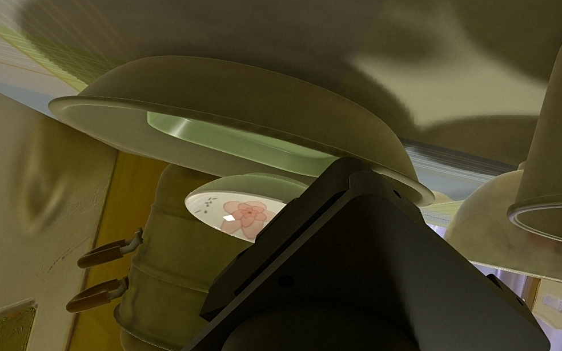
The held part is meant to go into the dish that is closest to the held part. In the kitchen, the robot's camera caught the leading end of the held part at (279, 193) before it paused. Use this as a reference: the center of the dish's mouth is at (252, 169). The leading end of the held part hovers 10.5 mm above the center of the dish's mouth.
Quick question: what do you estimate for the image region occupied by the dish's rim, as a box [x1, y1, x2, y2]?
[61, 106, 422, 206]

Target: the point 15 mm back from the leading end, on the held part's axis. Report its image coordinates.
(273, 216)

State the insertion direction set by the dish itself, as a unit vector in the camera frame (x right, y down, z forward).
[0.22, -0.98, 0.04]

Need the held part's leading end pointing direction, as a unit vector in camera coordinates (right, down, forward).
[0.22, -0.92, 0.32]

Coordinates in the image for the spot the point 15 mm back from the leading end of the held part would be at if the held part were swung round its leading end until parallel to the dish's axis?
(274, 217)

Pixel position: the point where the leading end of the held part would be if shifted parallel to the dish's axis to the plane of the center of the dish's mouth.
(283, 176)

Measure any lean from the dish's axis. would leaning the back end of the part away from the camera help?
yes

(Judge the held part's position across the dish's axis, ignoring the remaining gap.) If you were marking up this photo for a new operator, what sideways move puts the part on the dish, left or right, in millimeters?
Left, 19.0 mm

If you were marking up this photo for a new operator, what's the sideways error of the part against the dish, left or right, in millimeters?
Right, 19.0 mm

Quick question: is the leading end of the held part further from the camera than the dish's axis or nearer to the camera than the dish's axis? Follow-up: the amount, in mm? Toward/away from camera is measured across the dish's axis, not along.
Can't tell exactly from this view: somewhere between 22.0 mm nearer and 2.0 mm nearer. I'd look again from closer, or from another side.
